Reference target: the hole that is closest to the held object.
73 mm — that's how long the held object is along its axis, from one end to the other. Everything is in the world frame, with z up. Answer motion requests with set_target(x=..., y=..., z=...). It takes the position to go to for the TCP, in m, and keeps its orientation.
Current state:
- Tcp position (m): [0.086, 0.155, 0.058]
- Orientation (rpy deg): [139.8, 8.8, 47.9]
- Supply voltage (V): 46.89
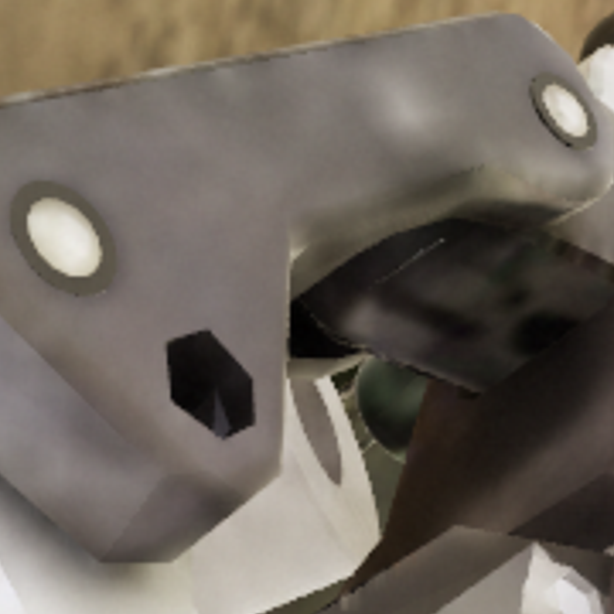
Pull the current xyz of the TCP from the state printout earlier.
[0.086, 0.155, 0.058]
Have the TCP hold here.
set_target(x=0.086, y=0.155, z=0.058)
